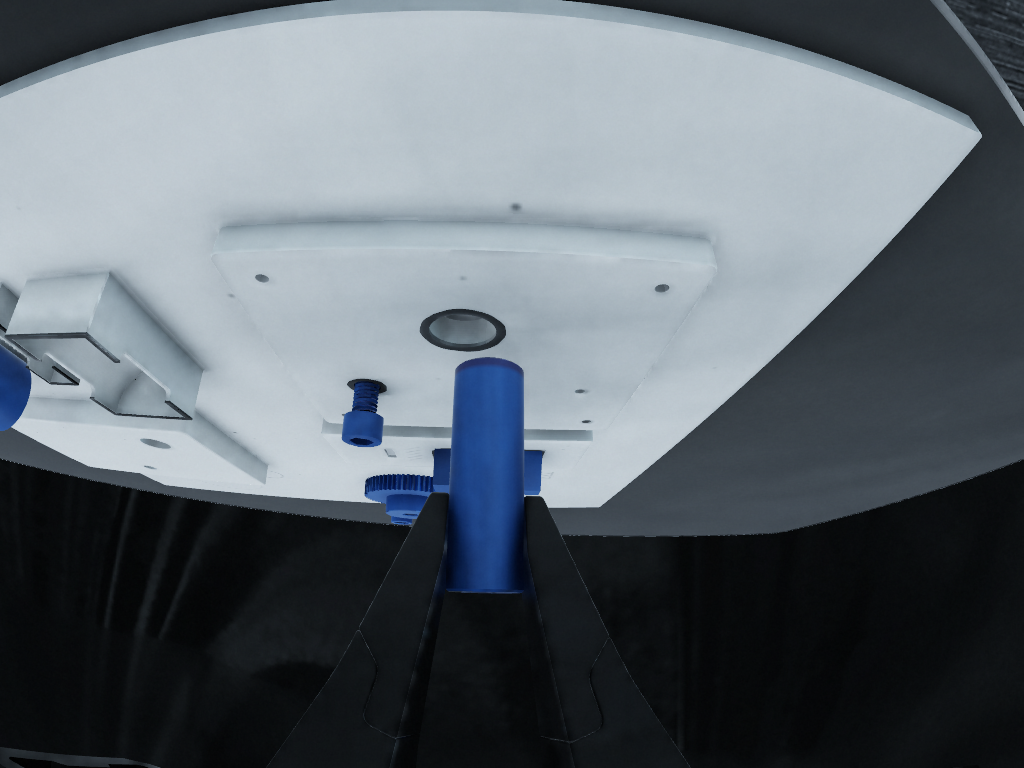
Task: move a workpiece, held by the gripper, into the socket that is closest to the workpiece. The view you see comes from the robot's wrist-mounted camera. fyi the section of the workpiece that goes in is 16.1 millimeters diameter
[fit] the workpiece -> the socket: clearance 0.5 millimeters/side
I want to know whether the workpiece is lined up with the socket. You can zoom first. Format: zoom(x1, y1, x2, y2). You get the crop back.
zoom(220, 240, 670, 690)
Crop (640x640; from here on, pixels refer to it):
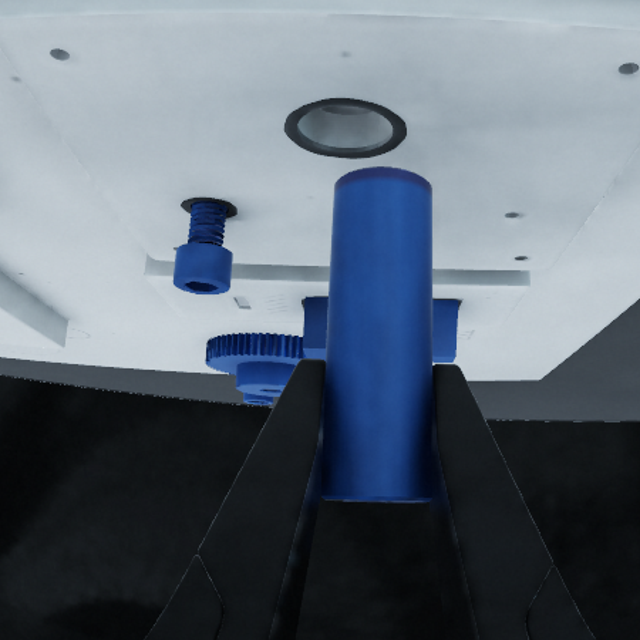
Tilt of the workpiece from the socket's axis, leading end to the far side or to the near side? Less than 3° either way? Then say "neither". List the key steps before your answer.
If it were straight, the workpiece would be seen about 65° from end-on
It's seen about 65° from end-on
Its back end leans 65 - 65 = 0°
Final answer: neither
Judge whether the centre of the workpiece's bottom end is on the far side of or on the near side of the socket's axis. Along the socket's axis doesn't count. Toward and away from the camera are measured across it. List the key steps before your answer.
Leading end at (383, 187), socket at (345, 130)
Gap along the axis ≈ 13.4 mm
Pushed straight in, it lands at (384, 115)
Its miss has a component of 16.0 px to the near side
Scale that way ≈ 2.81 px/mm
Offset = 16.0 / 2.81 = 5.7 mm
Final answer: Near side
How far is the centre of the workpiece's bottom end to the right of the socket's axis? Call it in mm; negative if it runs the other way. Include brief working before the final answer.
Leading end at (383, 187), socket at (345, 130)
Gap along the axis ≈ 13.4 mm
Pushed straight in, it lands at (384, 115)
Its miss has a component of 39.2 px right
Scale that way ≈ 5.72 px/mm
Offset = 39.2 / 5.72 = 6.9 mm
Final answer: 6.9
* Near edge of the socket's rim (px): (344, 105)
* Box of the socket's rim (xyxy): [297, 105, 392, 152]
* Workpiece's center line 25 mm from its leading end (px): (379, 336)
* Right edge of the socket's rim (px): (393, 132)
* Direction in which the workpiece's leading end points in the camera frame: [0.01, -0.92, 0.40]
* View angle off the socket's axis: 61°
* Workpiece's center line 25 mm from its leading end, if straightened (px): (380, 336)
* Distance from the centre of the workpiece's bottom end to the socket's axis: 8.9 mm
